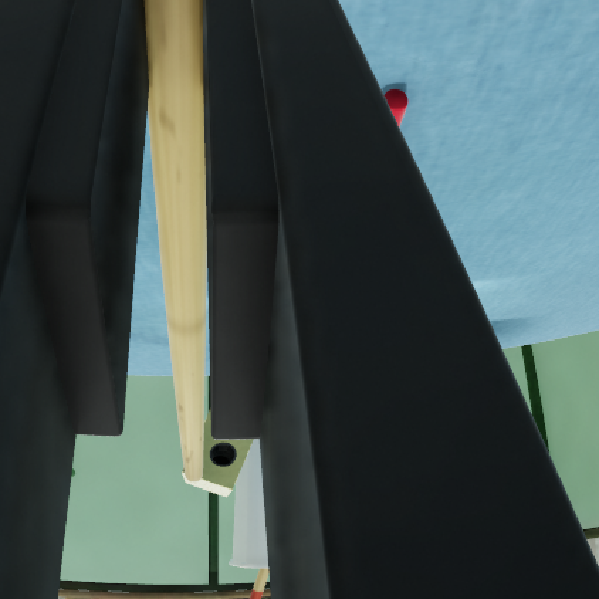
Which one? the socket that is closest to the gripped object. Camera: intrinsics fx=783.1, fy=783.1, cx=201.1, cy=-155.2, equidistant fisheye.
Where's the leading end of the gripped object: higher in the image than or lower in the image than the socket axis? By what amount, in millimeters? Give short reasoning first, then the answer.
Leading end at [193, 475], socket at [223, 454]
Gap along the axis ≈ 32.1 mm
Pushed straight in, it lands at [195, 482]
Its miss has a component of 27.8 px down in the image
Scale that way ≈ 3.51 px/mm
Offset = 27.8 / 3.51 = 7.9 mm
Answer: Lower, 7.9 mm

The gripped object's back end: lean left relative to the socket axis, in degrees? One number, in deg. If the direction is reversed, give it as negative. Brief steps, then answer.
Leading end at [193, 475]
50 mm back along its center line: [189, 385]
If it were straight, that would be at [190, 457]
The difference has a component of 1.9 px left
At about 6.04 px/mm, that's 1.9 / 6.04 = 0.3 mm
Its back end leans asin(0.3 / 50) = 0° that way
Answer: 0

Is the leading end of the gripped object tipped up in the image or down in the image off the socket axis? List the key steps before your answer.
Leading end at [193, 475]
50 mm back along its center line: [189, 385]
If it were straight, that would be at [190, 457]
The difference has a component of 73.2 px up in the image
At about 5.46 px/mm, that's 73.2 / 5.46 = 13.4 mm
Its back end leans asin(13.4 / 50) = 16° that way, so its leading end points down in the image
Answer: Down

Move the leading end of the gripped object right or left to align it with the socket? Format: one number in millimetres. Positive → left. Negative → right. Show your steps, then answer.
Leading end at [193, 475], socket at [223, 454]
Gap along the axis ≈ 32.1 mm
Pushed straight in, it lands at [195, 482]
Its miss has a component of 28.2 px left
Scale that way ≈ 3.92 px/mm
Offset = 28.2 / 3.92 = 7.2 mm
Answer: -7.2
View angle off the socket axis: 5 degrees
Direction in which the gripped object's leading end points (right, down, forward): [0.01, 0.91, 0.42]
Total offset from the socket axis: 10.7 mm
